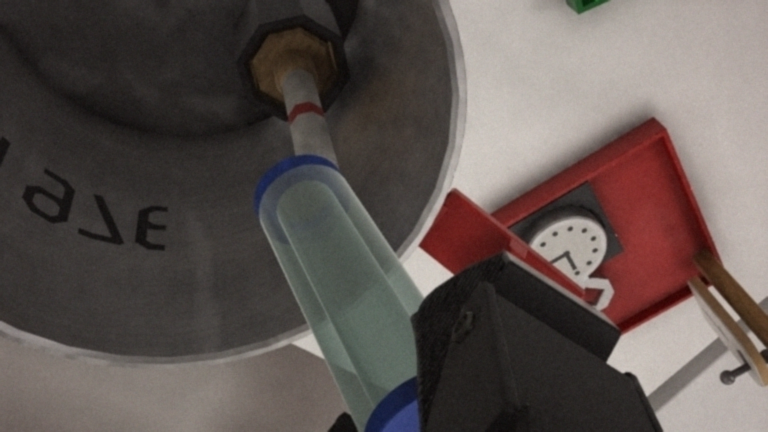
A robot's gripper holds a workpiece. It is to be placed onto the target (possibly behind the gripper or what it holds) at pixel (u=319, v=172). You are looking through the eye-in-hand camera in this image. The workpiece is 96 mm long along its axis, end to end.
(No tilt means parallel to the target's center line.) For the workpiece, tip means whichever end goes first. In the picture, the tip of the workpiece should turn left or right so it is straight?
right

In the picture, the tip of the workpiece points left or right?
left

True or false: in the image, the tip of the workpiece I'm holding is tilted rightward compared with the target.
False

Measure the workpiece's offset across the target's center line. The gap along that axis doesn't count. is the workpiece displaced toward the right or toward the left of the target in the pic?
toward the left

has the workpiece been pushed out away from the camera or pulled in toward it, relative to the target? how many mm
pushed out away from the camera, 1 mm

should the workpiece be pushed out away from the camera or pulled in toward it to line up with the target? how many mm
pulled in toward the camera, 1 mm

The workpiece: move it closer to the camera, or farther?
Closer

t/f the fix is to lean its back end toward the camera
true

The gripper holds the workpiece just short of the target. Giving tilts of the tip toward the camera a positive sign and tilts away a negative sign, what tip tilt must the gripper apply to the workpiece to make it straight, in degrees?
-3°

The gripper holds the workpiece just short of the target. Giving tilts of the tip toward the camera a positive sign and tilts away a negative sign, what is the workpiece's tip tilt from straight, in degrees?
+3°
